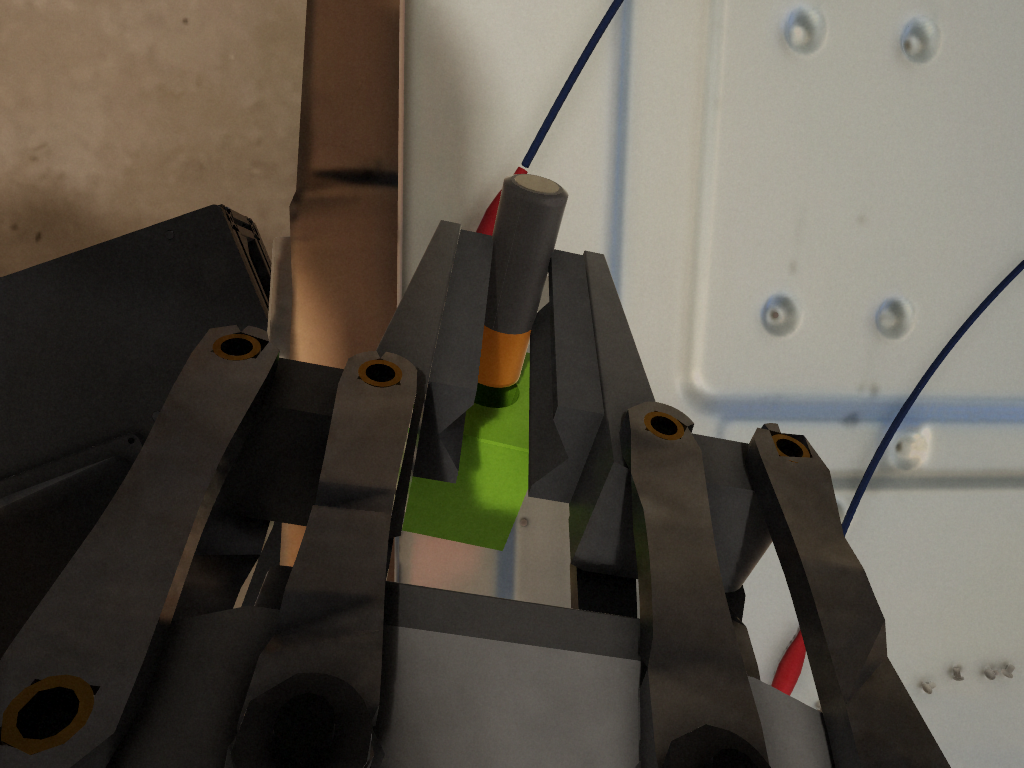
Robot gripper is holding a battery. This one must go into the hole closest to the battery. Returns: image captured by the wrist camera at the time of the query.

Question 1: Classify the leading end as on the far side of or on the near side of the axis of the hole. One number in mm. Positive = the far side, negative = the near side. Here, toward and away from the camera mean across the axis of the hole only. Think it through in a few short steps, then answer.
Leading end at (491, 376), hole at (487, 386)
Gap along the axis ≈ 1.7 mm
Pushed straight in, it lands at (489, 381)
Its miss has a component of 4.9 px to the far side
Scale that way ≈ 2.28 px/mm
Offset = 4.9 / 2.28 = 2.1 mm
Answer: 2.1
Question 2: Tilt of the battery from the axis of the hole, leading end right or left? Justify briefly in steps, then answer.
Leading end at (491, 376)
50 mm back along its center line: (536, 185)
If it were straight, that would be at (550, 189)
The difference has a component of 14.0 px left
At about 4.78 px/mm, that's 14.0 / 4.78 = 2.9 mm
Its tail end leans asin(2.9 / 50) = 3° that way, so its leading end points right
Answer: right
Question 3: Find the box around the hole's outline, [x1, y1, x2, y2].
[454, 365, 519, 408]
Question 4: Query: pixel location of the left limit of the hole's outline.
(455, 375)
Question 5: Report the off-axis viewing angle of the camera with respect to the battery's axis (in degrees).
55°
